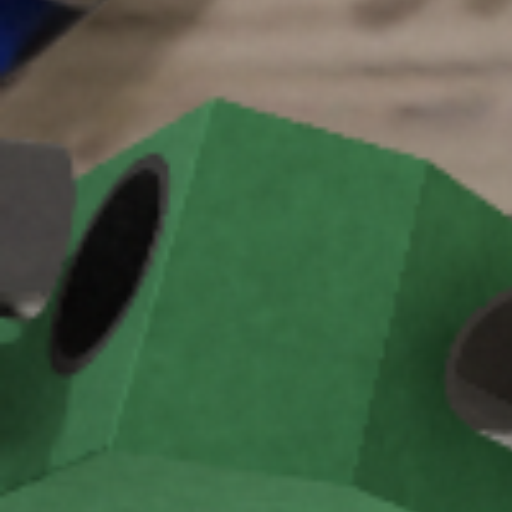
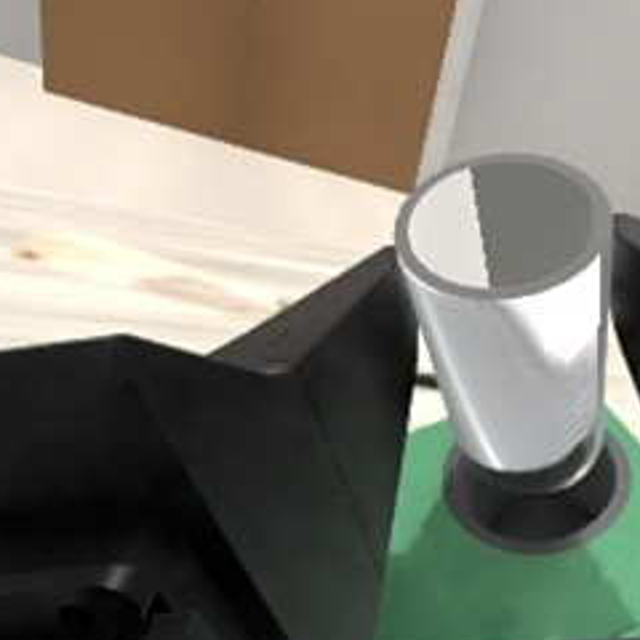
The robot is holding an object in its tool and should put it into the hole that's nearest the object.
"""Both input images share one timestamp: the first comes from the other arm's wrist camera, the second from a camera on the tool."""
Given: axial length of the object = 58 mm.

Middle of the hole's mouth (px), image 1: (109,262)
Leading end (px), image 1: (44,231)
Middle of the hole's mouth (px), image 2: (533,471)
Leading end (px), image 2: (527,428)
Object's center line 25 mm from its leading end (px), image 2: (517,357)
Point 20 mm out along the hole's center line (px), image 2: (525,410)
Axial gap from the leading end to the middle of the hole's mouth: 1.14 cm
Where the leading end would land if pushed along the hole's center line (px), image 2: (531,461)
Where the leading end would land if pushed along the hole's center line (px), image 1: (115,247)

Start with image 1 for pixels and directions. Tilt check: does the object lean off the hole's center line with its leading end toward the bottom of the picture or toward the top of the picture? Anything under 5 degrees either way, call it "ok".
Up

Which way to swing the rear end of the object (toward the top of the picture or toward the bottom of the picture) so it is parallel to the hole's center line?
Up

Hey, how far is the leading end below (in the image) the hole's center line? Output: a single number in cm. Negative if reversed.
-0.30

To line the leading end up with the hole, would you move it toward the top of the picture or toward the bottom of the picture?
Down
